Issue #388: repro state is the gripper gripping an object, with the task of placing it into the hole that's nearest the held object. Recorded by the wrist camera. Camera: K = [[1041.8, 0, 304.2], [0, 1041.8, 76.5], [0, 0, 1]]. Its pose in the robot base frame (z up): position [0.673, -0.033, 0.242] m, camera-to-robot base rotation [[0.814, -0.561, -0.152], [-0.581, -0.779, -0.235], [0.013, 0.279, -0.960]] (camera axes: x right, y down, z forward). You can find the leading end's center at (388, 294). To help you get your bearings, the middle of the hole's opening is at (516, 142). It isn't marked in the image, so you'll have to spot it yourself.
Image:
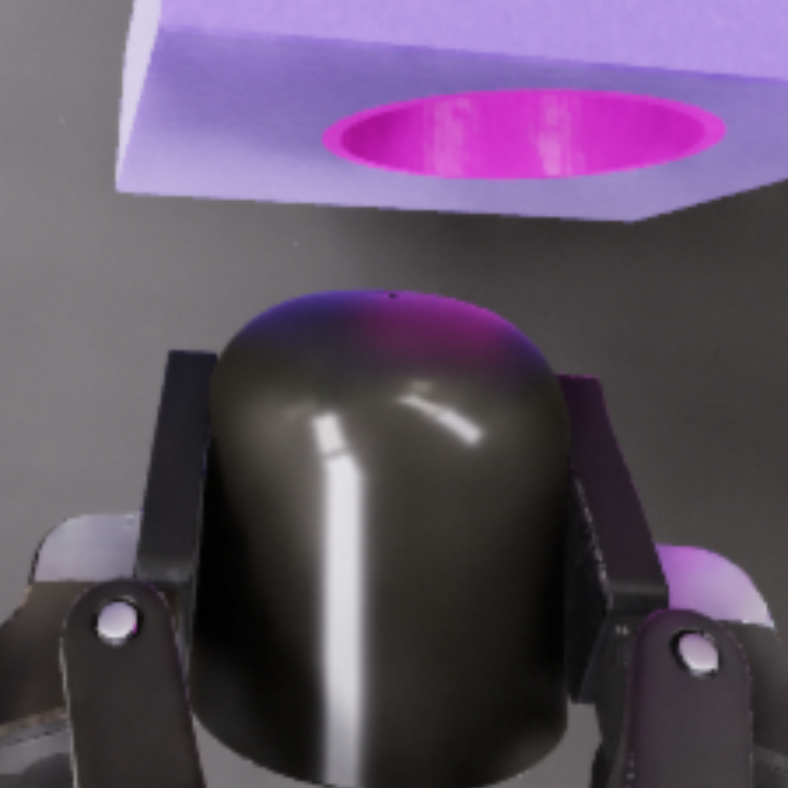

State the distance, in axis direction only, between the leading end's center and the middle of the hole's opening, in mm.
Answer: 22.4
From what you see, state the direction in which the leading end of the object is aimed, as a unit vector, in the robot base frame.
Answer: [0.58, 0.73, -0.37]
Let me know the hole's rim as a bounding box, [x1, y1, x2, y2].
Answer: [339, 95, 705, 176]
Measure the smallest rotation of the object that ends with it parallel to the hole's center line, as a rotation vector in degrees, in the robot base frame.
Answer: [-8, 7, 1]
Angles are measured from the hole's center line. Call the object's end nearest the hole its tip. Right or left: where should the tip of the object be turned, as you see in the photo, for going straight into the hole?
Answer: left
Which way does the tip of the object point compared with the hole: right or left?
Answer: Right
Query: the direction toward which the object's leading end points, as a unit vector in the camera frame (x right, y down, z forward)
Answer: [0.05, -0.99, 0.09]
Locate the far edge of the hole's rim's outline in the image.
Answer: (508, 176)
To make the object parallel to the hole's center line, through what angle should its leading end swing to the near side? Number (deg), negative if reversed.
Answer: -10.7
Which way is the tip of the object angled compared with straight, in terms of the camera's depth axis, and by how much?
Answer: Toward the camera, 10.7°
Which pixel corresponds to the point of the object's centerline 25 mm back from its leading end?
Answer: (381, 475)
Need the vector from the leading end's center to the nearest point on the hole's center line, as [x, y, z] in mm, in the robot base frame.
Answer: [15.5, -10.9, 1.2]
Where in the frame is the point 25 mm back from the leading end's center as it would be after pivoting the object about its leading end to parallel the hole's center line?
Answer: (388, 481)
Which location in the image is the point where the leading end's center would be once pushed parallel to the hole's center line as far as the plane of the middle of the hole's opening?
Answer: (388, 141)
